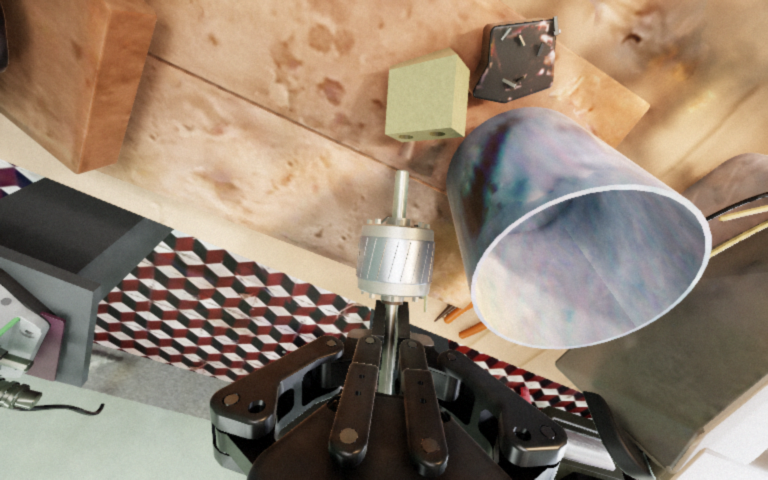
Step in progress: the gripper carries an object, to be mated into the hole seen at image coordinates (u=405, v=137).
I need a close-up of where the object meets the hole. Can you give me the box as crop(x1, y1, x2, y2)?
crop(320, 120, 430, 230)
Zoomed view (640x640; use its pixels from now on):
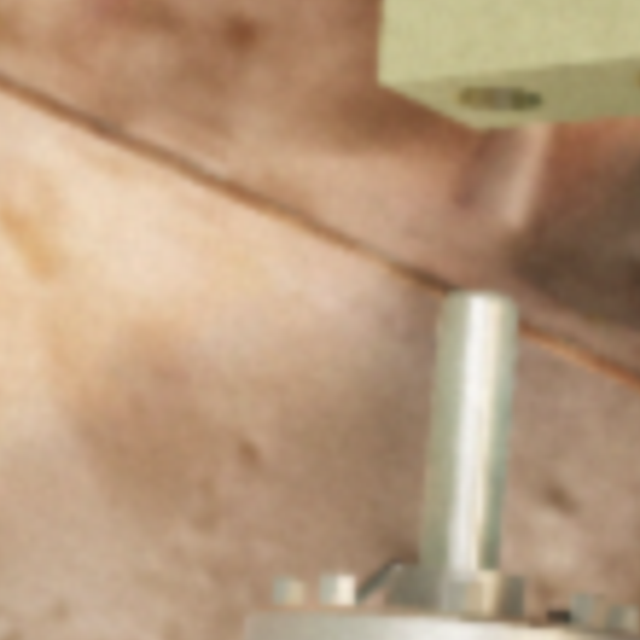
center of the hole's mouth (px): (496, 99)
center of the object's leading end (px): (480, 299)
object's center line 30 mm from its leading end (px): (456, 593)
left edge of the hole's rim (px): (449, 96)
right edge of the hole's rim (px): (544, 101)
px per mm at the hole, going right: 10.3
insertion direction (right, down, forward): [0.07, -1.00, -0.06]
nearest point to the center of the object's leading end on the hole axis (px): (483, 288)
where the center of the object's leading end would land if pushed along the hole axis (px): (492, 116)
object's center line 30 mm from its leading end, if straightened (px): (460, 593)
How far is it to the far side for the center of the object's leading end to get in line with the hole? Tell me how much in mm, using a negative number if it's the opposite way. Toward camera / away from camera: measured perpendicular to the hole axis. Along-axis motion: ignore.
-6.9
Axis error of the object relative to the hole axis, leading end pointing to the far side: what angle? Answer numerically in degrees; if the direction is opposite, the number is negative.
+4.1
